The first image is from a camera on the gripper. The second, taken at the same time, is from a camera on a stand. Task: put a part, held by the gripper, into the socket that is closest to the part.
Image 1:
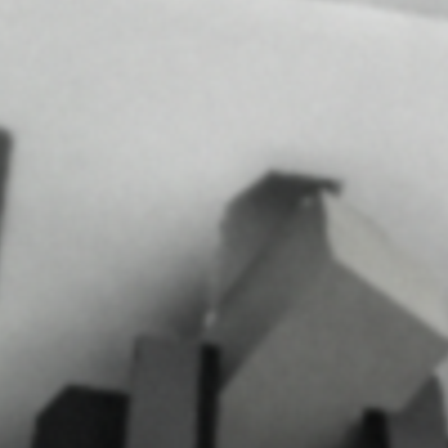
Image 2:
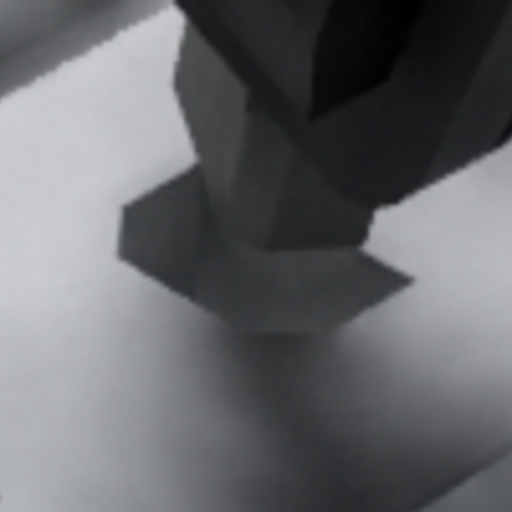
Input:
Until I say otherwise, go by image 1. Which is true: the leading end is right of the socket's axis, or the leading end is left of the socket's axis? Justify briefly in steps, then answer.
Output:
Leading end at (295,277), socket at (270,273)
Gap along the axis ≈ 4.9 mm
Pushed straight in, it lands at (294,268)
Its miss has a component of 23.7 px right
Scale that way ≈ 10.97 px/mm
Offset = 23.7 / 10.97 = 2.2 mm
Final answer: right

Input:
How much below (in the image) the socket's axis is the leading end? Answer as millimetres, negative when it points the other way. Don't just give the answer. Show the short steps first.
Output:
Leading end at (295,277), socket at (270,273)
Gap along the axis ≈ 4.9 mm
Pushed straight in, it lands at (294,268)
Its miss has a component of 5.1 px up in the image
Scale that way ≈ 10.83 px/mm
Offset = 5.1 / 10.83 = 0.5 mm
Final answer: -0.5

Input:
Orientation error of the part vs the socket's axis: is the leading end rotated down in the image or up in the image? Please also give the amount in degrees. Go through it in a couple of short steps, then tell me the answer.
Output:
Leading end at (295,277)
20 mm back along its center line: (308,369)
If it were straight, that would be at (304,317)
The difference has a component of 53.4 px down in the image
At about 12.16 px/mm, that's 53.4 / 12.16 = 4.4 mm
Its back end leans asin(4.4 / 20) = 13° that way, so its leading end points up in the image
Final answer: 13° up
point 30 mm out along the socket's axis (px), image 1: (279,335)
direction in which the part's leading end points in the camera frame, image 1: [-0.08, -0.42, 0.90]
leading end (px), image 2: (262,151)
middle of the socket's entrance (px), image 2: (242,254)
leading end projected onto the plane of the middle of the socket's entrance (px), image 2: (257,234)
